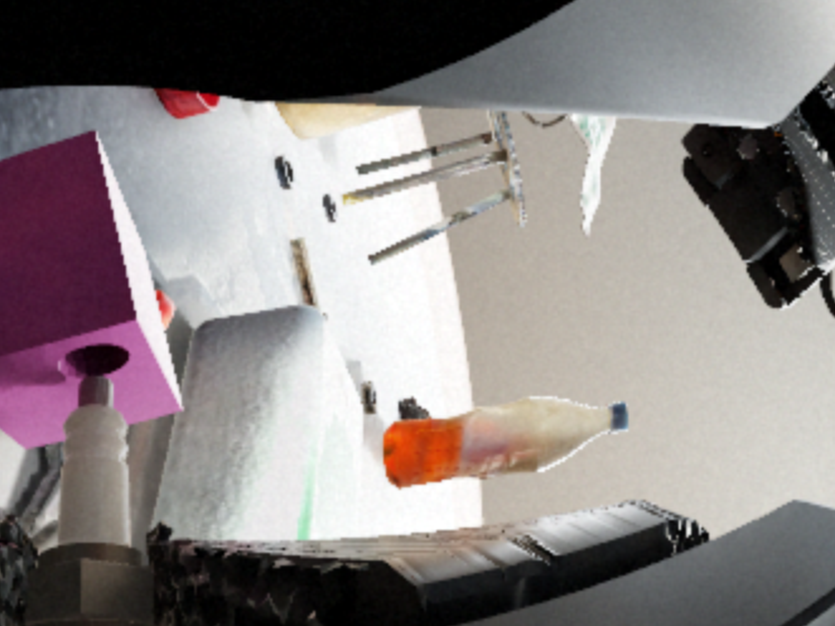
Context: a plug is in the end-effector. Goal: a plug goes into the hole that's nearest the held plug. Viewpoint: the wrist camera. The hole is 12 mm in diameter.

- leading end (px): (95, 383)
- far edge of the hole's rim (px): (96, 377)
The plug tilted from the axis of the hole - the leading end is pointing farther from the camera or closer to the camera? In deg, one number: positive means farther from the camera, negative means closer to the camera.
9
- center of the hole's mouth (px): (94, 361)
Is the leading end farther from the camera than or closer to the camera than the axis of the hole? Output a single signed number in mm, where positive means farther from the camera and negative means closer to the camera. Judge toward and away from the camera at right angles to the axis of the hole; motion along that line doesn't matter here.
4.5
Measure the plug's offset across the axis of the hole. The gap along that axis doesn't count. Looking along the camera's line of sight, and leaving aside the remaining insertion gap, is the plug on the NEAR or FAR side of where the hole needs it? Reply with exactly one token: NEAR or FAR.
FAR
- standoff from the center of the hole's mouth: 1.9 mm
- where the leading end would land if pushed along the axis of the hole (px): (94, 373)
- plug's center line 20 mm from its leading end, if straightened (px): (115, 493)
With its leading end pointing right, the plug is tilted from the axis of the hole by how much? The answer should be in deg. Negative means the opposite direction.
9
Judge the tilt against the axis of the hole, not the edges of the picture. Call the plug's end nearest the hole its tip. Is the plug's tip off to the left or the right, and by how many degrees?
The right, 9°
